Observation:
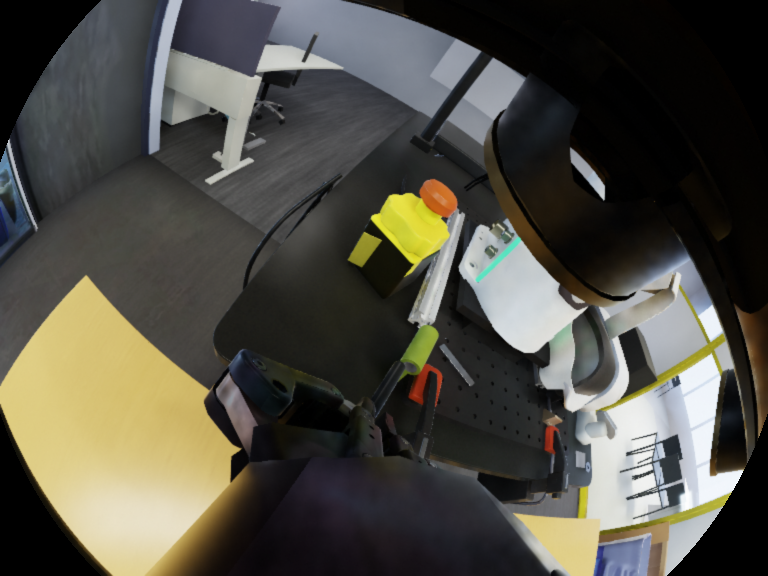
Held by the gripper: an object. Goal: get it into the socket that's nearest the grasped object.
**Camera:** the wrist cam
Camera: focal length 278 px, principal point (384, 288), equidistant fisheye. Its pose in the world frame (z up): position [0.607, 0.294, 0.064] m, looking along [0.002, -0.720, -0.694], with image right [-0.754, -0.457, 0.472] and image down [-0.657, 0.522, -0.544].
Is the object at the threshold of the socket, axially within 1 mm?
no
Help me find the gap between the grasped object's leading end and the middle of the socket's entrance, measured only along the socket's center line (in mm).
2.8 mm
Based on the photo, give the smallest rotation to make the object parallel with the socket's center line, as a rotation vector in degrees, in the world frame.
[-2, 0, 1]
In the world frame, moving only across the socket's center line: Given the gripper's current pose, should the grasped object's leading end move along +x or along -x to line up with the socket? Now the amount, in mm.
-x, 7.6 mm
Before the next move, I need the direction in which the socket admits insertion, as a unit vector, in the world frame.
[0.00, -1.00, 0.00]
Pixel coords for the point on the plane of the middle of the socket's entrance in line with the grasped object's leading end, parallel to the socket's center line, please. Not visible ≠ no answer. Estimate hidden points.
(402, 361)
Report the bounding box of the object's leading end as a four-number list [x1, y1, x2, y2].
[395, 359, 406, 368]
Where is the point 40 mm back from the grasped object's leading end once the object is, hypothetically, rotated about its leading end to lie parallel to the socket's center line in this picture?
(376, 403)
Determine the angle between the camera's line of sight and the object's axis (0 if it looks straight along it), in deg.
53 degrees
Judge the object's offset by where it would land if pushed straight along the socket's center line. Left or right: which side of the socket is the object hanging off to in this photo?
left
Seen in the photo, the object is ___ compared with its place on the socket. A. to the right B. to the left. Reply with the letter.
B
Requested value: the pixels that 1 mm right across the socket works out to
1.3
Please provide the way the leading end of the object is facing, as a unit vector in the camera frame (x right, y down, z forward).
[0.45, -0.50, 0.74]
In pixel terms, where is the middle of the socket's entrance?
(409, 367)
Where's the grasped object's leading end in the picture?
(400, 363)
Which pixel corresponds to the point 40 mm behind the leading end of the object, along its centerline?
(376, 402)
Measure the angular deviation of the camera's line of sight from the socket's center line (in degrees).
54 degrees
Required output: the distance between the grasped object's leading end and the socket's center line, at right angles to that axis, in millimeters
7.6 mm
